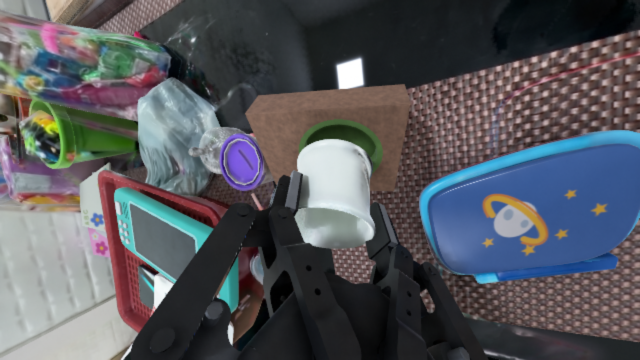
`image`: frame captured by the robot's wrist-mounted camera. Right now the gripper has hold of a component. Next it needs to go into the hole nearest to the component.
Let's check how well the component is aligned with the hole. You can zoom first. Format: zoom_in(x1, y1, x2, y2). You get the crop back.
zoom_in(230, 80, 440, 290)
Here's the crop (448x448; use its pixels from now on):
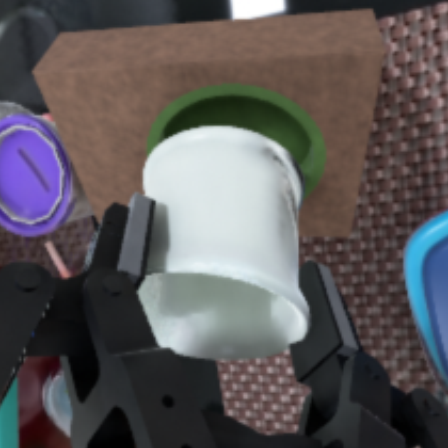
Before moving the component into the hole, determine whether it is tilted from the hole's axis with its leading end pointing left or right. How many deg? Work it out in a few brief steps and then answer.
Leading end at (222, 184)
50 mm back along its center line: (208, 293)
If it were straight, that would be at (209, 287)
The difference has a component of 0.1 px left
At about 2.97 px/mm, that's 0.1 / 2.97 = 0.0 mm
Its back end leans asin(0.0 / 50) = 0° that way
=> 0°
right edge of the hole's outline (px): (312, 171)
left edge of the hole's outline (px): (156, 153)
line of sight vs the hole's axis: 41°
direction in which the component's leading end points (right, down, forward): [0.14, -0.78, 0.61]
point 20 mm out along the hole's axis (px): (229, 194)
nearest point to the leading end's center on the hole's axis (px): (230, 186)
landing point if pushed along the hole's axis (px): (226, 160)
